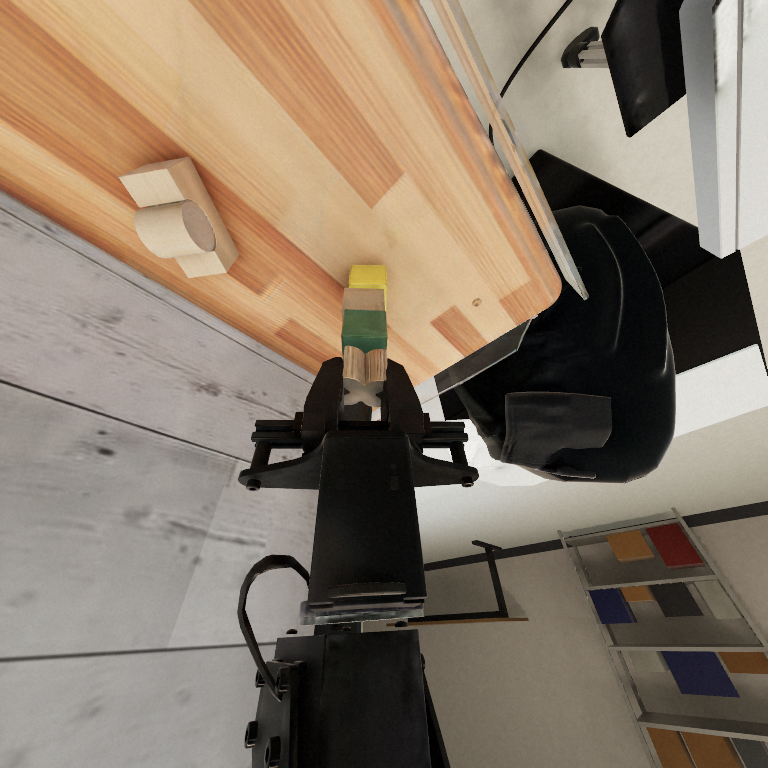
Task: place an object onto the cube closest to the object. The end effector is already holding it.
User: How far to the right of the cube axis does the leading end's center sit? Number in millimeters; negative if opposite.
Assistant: -0.3
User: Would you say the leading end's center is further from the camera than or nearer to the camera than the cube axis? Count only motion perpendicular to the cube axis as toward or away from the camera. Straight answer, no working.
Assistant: Nearer
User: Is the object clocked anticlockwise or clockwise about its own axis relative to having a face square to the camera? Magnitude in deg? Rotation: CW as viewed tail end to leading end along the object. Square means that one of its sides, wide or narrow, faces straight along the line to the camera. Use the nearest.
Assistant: Clockwise, 5.1 degrees
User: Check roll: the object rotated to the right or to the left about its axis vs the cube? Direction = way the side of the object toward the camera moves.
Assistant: Right
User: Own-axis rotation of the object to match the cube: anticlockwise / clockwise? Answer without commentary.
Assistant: Anticlockwise
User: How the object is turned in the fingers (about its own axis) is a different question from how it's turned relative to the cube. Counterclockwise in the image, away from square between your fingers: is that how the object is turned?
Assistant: No
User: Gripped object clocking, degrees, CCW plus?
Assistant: -4.2°
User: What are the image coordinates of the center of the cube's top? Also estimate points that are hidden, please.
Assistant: (364, 353)
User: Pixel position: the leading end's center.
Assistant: (363, 361)
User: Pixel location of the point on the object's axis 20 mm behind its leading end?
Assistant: (362, 387)
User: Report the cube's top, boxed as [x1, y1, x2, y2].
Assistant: [340, 335, 388, 370]
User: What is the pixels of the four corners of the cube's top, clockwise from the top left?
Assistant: (340, 335), (388, 336), (385, 370), (343, 369)
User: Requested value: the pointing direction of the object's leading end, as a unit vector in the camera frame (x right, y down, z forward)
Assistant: [-0.03, -0.76, 0.65]
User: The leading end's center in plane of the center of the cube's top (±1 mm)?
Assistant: No
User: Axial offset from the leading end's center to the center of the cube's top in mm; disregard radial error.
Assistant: 13.2 mm
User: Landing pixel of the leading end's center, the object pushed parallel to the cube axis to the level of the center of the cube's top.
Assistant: (364, 347)
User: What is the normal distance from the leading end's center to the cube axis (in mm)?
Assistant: 5.6 mm
